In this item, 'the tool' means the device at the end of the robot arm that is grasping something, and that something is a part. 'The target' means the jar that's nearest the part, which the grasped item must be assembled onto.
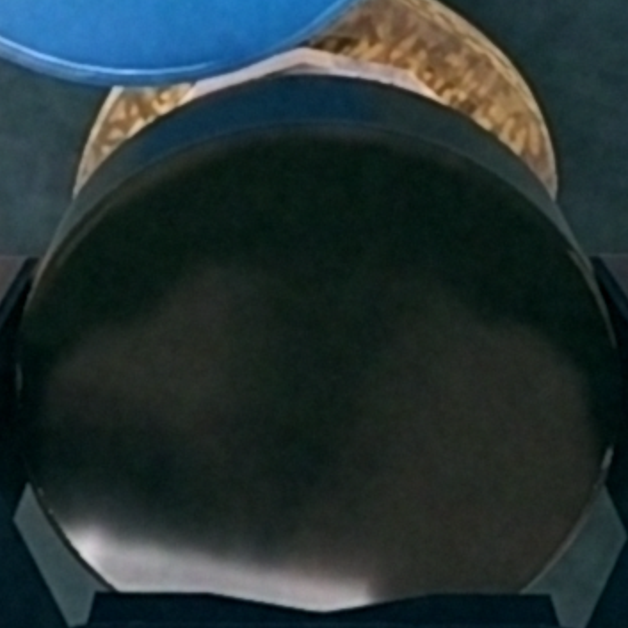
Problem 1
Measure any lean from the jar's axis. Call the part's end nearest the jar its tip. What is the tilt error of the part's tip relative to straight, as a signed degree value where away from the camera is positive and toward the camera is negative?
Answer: -9°
